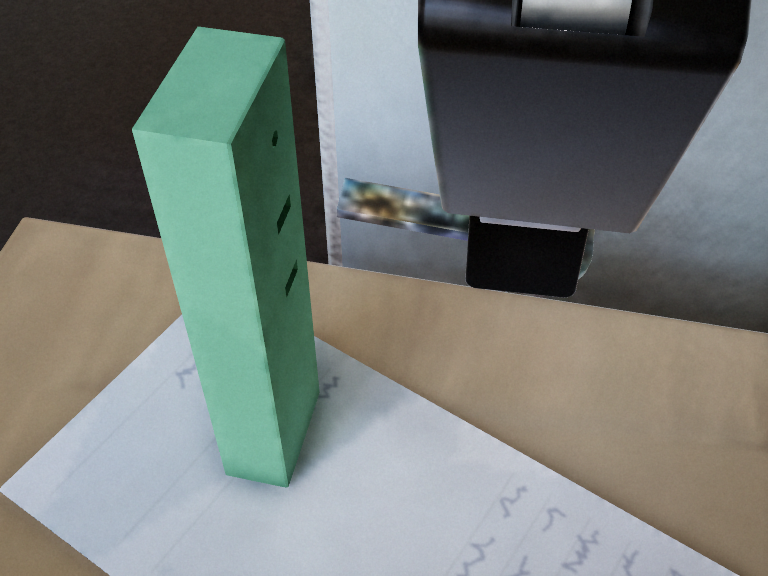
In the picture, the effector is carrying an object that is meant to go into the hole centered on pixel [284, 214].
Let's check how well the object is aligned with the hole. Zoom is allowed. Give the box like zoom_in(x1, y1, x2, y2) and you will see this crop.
zoom_in(200, 20, 460, 280)
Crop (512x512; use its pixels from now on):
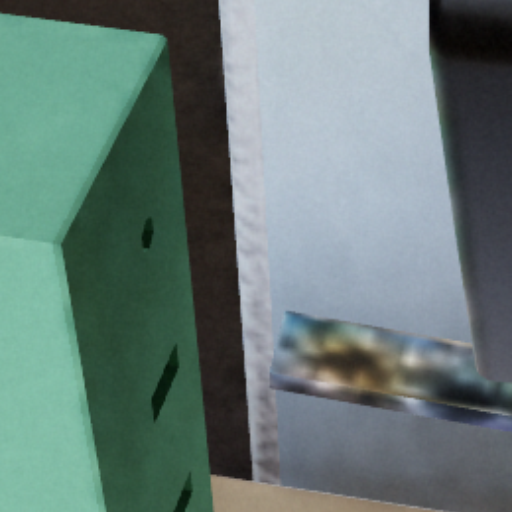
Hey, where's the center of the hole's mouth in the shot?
[165, 382]
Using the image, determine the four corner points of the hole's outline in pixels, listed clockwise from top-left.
[176, 341], [178, 366], [154, 424], [151, 399]
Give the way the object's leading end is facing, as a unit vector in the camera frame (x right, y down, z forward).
[-0.98, -0.18, 0.03]
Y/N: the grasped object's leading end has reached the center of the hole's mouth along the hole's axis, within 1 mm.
No
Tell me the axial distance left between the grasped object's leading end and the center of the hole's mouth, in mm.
13 mm
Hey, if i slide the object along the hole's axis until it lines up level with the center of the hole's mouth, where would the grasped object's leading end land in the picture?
[157, 330]
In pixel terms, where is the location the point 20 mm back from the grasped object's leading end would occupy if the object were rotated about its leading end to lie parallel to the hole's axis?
[460, 378]
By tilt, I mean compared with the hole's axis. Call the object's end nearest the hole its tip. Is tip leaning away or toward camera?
toward
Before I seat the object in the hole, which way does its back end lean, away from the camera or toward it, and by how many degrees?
Away from the camera, by 6 degrees.
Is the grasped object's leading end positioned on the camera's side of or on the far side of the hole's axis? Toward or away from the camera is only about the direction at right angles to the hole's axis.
Camera's side
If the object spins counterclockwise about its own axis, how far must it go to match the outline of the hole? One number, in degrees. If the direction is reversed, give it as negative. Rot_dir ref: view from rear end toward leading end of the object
-10
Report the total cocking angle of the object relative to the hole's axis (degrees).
6°
